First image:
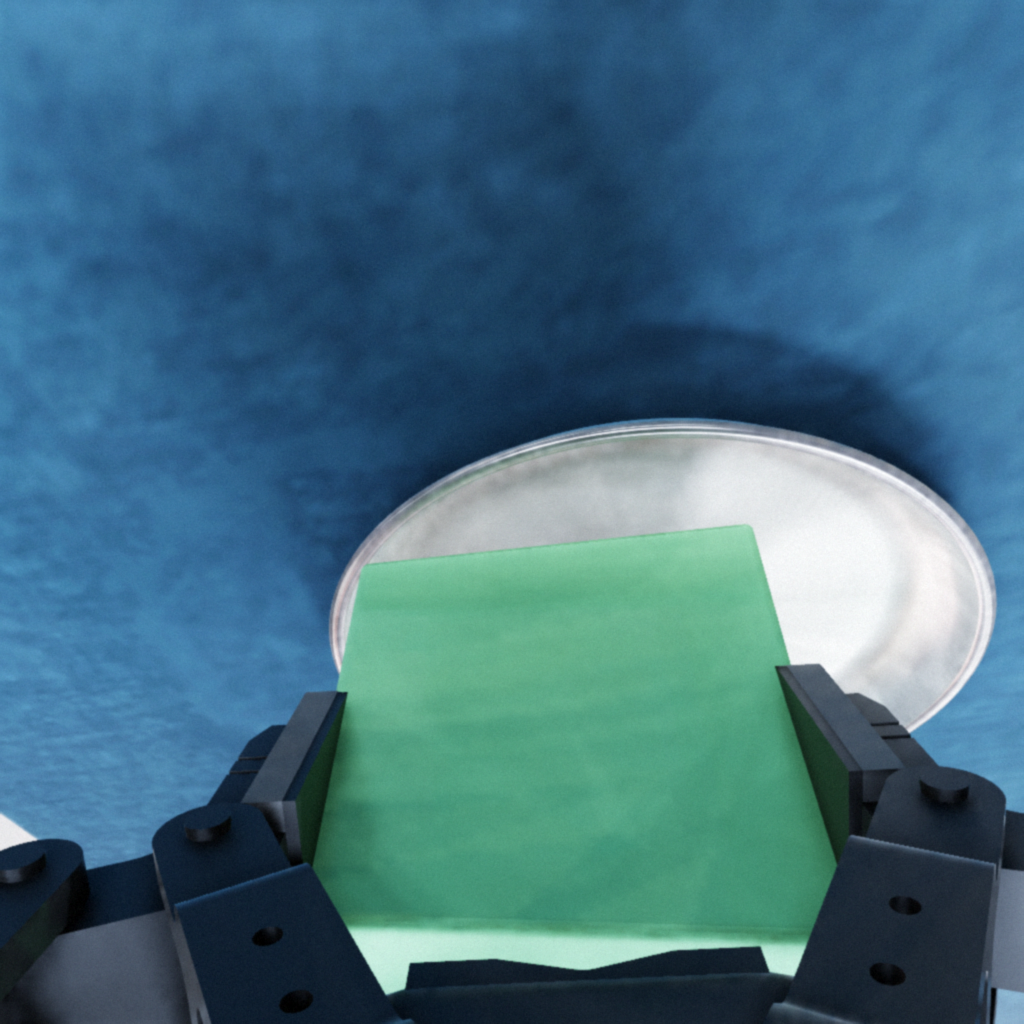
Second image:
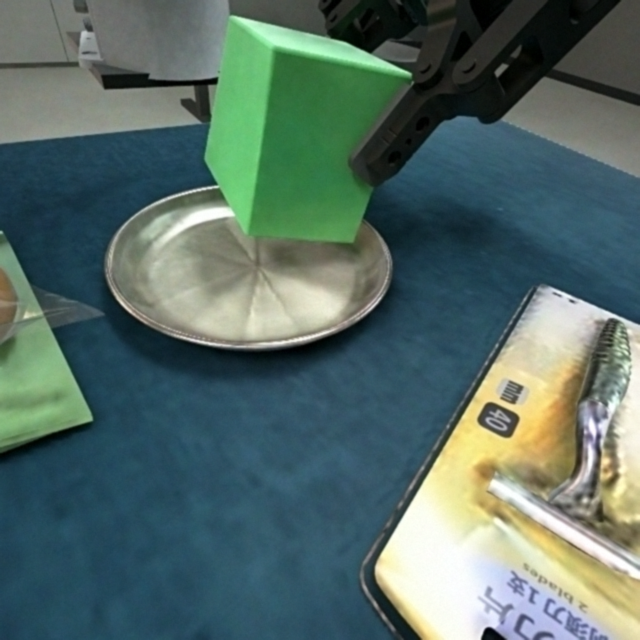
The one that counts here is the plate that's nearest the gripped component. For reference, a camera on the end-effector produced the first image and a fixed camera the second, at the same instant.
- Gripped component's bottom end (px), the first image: [564, 665]
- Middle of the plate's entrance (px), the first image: [650, 660]
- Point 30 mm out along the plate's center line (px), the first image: [663, 789]
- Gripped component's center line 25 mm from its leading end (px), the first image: [575, 763]
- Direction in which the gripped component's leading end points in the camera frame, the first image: [-0.04, -0.55, 0.84]
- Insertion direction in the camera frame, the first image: [0.01, -0.74, 0.67]
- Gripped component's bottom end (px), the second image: [277, 201]
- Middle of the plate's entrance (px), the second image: [256, 245]
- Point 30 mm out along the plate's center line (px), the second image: [255, 189]
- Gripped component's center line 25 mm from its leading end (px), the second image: [291, 156]
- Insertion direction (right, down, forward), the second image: [-0.11, 0.71, 0.70]
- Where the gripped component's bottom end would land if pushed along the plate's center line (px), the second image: [276, 222]
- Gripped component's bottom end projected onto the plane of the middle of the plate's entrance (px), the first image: [562, 614]

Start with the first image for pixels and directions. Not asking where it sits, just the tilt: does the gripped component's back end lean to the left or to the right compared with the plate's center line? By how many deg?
4 degrees right

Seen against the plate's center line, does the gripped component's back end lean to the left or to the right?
Right

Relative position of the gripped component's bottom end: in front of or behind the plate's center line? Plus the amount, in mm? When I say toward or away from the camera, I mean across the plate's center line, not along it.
18.6 mm in front

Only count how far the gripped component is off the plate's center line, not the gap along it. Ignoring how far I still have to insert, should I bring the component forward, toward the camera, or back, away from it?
I should bring it back.

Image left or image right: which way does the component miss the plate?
Image left

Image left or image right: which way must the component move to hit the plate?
Image right

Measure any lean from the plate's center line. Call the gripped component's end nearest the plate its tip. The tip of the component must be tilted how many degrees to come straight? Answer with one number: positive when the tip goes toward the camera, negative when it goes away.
+14°

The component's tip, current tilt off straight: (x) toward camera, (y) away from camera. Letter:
y
